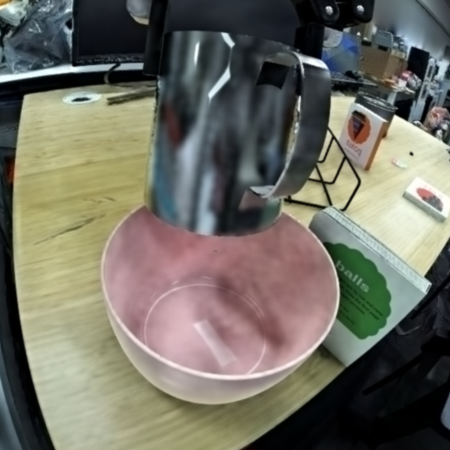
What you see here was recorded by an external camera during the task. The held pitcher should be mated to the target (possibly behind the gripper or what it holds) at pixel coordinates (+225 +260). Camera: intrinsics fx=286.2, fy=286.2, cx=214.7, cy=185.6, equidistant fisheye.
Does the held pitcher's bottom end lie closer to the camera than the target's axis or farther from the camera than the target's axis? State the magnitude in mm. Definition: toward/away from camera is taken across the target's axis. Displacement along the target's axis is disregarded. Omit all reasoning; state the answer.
29 mm farther
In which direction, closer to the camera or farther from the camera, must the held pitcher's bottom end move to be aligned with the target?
closer
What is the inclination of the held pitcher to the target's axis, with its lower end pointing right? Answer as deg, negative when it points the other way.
2
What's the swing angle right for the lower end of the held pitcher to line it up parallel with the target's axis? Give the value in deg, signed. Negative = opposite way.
-2
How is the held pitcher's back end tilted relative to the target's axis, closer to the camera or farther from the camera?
farther
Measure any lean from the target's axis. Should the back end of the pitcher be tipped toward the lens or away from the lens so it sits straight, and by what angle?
Toward the lens, 11°
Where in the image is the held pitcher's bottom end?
(212, 199)
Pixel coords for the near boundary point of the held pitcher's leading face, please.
(201, 235)
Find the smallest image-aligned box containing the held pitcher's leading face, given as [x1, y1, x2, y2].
[143, 173, 281, 237]
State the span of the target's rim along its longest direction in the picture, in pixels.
235
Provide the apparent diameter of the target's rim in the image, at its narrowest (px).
179
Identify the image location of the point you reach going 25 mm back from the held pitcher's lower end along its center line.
(218, 156)
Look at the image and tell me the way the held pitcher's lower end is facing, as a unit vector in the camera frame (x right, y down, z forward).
[-0.13, 0.92, 0.38]
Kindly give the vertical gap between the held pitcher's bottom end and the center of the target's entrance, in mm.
15
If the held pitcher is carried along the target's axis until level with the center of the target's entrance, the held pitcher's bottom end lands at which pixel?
(209, 218)
